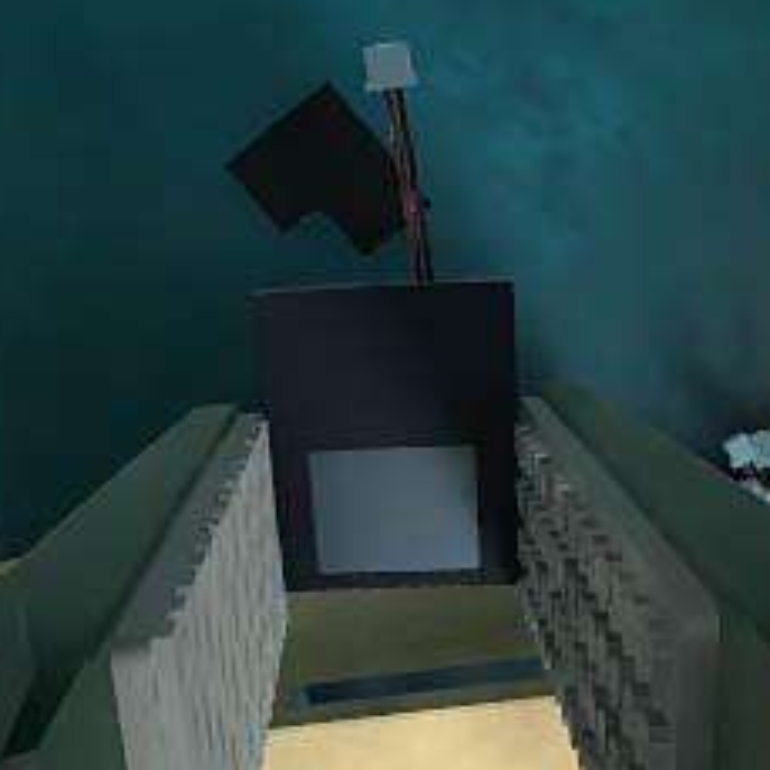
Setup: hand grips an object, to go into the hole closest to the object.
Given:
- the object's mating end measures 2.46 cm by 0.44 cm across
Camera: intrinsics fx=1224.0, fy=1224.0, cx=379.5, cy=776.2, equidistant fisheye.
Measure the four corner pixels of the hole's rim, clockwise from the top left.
(305, 685), (538, 657), (540, 677), (297, 706)

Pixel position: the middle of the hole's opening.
(419, 681)

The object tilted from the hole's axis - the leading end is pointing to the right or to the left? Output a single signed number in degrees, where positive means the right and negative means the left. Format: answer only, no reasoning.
-6

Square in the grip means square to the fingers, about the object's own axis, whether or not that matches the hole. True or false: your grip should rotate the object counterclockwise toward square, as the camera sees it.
True

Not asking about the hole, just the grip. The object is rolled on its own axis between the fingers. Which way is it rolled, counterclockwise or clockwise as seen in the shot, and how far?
Clockwise, 5°

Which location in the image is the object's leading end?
(401, 580)

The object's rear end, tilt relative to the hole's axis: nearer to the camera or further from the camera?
Nearer

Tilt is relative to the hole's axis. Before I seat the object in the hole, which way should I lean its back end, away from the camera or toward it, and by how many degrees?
Away from the camera, by 4 degrees.

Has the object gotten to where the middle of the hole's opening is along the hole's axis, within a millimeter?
No

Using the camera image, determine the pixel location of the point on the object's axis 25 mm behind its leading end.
(385, 338)

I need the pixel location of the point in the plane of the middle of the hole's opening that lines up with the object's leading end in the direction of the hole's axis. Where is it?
(419, 691)

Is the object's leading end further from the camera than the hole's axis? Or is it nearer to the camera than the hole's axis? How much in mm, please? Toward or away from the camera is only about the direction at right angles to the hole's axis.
2.9 mm nearer

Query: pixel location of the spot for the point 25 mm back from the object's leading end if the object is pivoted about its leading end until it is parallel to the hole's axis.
(359, 339)

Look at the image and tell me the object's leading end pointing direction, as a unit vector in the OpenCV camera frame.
[0.06, 0.87, 0.50]
